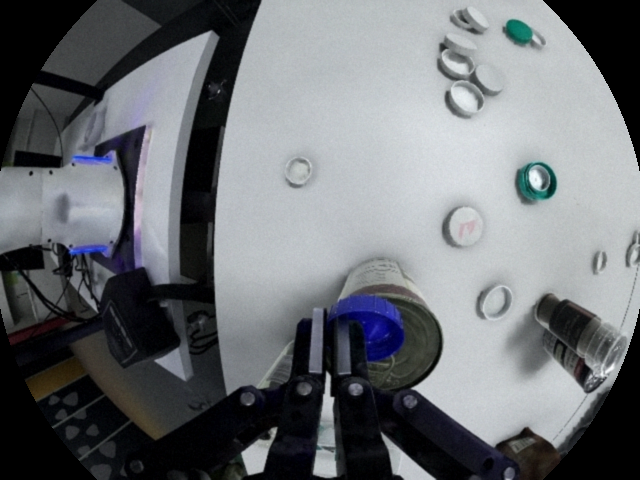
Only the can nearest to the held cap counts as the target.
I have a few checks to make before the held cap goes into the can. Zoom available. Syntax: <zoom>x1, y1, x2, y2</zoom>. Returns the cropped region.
<zoom>200, 140, 510, 450</zoom>
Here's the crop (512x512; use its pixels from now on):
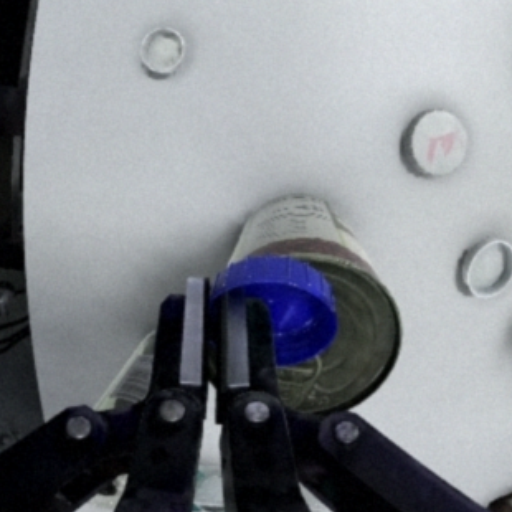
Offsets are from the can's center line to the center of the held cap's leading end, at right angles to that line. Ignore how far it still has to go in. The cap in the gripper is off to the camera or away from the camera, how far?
To the camera, 25 mm.
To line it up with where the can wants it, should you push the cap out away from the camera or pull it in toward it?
Push out
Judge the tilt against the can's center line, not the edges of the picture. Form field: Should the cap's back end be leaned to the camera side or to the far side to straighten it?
The back end should be leaned 19.1° to the camera side.
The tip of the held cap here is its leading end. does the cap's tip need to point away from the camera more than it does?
yes
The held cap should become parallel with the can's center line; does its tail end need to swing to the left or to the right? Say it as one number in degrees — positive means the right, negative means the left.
0.8
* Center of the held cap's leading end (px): (271,300)
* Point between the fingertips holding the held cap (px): (213,303)
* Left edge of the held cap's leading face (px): (209,298)
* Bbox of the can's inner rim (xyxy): [199, 258, 400, 421]
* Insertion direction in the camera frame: [0.23, -0.11, 0.97]
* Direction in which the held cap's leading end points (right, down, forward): [0.22, -0.43, 0.87]
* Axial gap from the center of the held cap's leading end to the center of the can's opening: 8 mm
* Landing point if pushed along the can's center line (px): (272,289)
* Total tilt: 19.1°
